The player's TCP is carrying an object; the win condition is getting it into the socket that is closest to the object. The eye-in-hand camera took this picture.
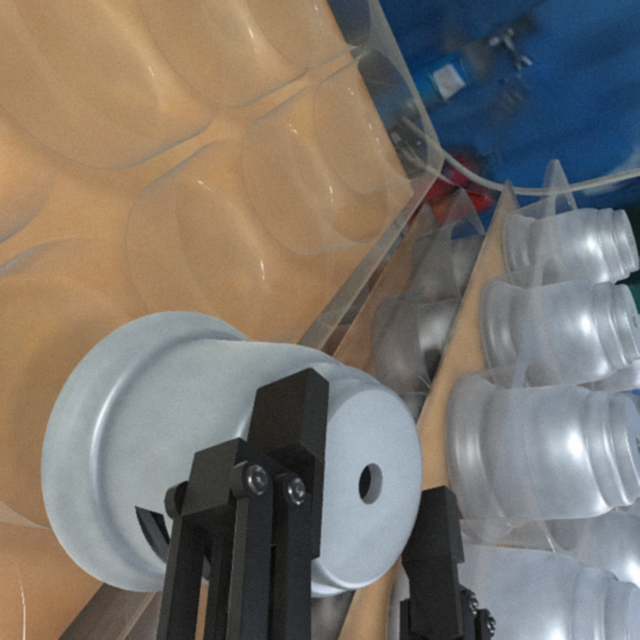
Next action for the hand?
Swing the object's back end 10 deg up in the image and 5 deg farther from the camera, pivoting on its leading end. Shift the object 26.4 mm up in the image and 12.2 mm closer to the camera. Then slide it straight in.
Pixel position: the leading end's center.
(178, 445)
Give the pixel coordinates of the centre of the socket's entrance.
(115, 377)
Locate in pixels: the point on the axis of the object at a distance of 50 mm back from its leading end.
(280, 465)
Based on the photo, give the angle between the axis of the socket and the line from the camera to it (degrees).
33 deg
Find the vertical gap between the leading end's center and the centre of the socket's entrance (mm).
12.5 mm
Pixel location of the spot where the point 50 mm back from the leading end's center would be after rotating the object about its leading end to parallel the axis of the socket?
(288, 432)
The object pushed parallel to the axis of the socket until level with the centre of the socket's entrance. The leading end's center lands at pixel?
(156, 447)
